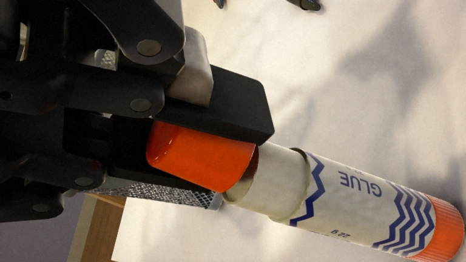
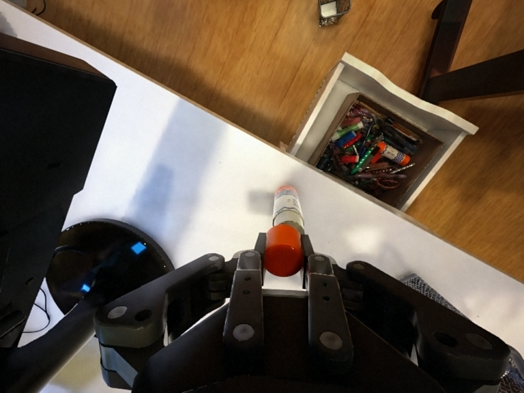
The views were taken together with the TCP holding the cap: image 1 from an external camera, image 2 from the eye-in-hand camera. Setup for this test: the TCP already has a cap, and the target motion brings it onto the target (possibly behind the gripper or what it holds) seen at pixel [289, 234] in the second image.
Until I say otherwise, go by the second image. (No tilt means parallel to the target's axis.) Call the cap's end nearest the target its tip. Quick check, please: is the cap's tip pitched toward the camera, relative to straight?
Yes
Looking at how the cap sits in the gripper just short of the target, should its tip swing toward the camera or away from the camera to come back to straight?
Its tip should swing 5° away from the camera.
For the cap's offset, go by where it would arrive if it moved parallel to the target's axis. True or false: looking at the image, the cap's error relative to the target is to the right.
False
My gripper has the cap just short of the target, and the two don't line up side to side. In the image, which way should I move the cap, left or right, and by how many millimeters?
Right, 4.7 mm
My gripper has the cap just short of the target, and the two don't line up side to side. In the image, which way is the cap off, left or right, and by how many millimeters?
Left, 4.7 mm
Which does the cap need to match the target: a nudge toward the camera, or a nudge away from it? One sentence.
It needs a nudge toward the camera.
